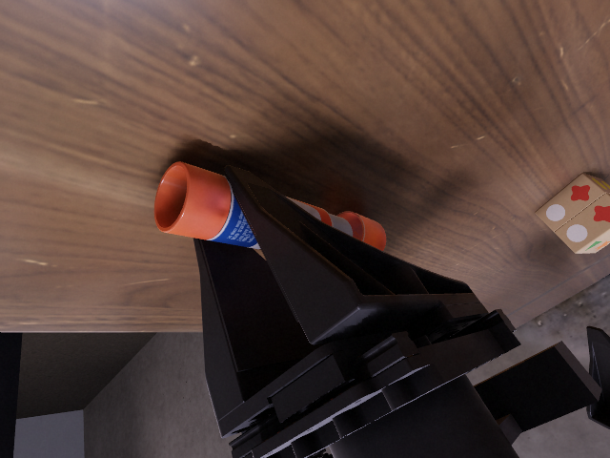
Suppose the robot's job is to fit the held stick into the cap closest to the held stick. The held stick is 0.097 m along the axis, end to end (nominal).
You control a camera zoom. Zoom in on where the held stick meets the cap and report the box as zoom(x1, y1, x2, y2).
zoom(180, 180, 420, 420)
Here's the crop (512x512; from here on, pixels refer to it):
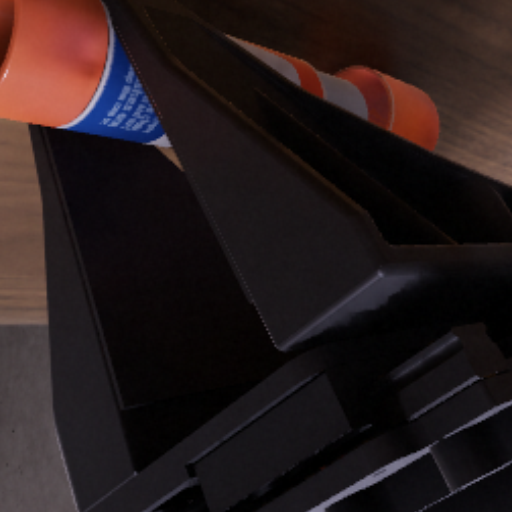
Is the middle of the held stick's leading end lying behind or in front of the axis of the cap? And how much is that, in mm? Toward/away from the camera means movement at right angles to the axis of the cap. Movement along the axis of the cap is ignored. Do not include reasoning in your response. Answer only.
2.8 mm in front
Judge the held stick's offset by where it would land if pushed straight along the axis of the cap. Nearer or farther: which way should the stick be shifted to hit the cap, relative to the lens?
Farther
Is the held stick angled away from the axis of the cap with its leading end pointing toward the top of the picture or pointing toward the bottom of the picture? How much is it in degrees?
1° up
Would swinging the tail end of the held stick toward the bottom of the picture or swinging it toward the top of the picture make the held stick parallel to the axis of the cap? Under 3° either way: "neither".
neither
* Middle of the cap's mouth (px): [349, 114]
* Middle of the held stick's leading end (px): [330, 124]
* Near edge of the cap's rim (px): [386, 125]
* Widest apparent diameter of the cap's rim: 93 px
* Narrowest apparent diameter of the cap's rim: 73 px
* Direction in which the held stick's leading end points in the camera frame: [0.68, 0.18, 0.71]
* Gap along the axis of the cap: 9.9 mm
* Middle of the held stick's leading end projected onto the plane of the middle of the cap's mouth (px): [353, 130]
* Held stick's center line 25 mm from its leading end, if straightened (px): [266, 105]
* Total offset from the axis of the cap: 4.8 mm
